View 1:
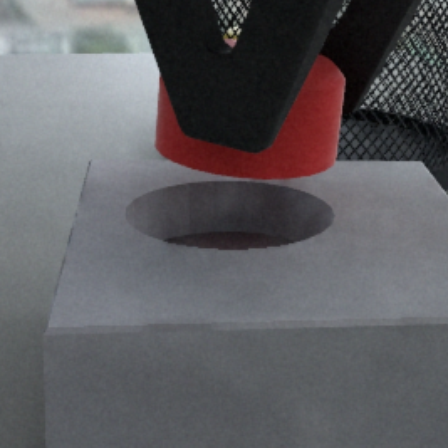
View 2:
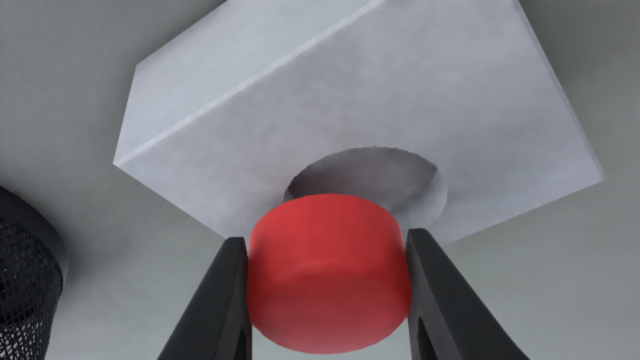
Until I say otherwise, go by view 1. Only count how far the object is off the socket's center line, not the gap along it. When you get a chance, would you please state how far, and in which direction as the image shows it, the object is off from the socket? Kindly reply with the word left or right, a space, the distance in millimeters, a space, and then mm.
right 2 mm
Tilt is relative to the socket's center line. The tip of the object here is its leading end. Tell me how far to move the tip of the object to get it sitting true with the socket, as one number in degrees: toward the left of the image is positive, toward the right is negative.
-4°
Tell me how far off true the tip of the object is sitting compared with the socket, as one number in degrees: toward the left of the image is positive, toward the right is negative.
4°
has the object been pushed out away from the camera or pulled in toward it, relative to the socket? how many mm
pushed out away from the camera, 9 mm
